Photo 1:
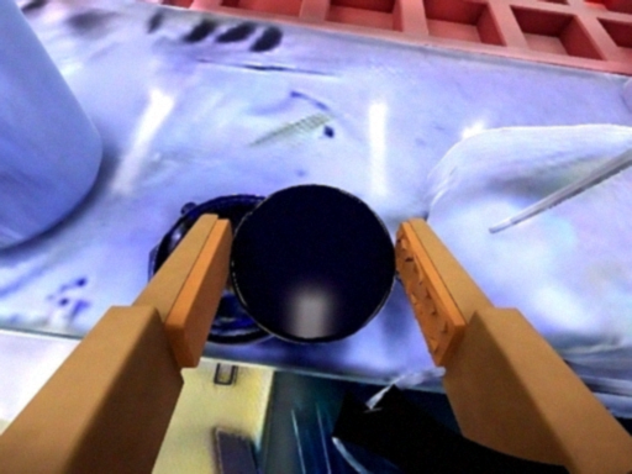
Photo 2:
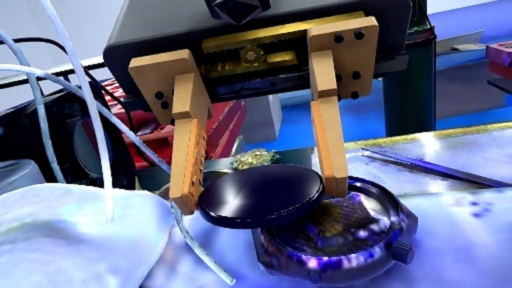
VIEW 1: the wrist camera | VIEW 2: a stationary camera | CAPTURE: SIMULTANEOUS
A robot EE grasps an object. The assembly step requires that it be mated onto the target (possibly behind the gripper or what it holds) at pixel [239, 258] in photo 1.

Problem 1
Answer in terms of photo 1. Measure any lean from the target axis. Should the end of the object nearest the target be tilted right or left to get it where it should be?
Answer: left

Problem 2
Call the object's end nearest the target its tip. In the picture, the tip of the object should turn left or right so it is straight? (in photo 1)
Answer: left

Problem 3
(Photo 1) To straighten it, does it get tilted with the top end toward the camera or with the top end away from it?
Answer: Top away

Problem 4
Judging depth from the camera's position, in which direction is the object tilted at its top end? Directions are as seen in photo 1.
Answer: Toward the camera's position

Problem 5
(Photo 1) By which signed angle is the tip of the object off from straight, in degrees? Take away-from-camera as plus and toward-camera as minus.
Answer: +6.2°

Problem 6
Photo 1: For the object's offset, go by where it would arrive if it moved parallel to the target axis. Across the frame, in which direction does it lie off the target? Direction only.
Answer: right

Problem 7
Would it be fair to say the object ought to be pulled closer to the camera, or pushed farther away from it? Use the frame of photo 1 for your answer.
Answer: pushed

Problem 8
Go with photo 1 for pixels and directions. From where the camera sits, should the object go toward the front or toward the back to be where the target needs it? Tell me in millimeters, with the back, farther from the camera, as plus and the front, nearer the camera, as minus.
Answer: +7 mm
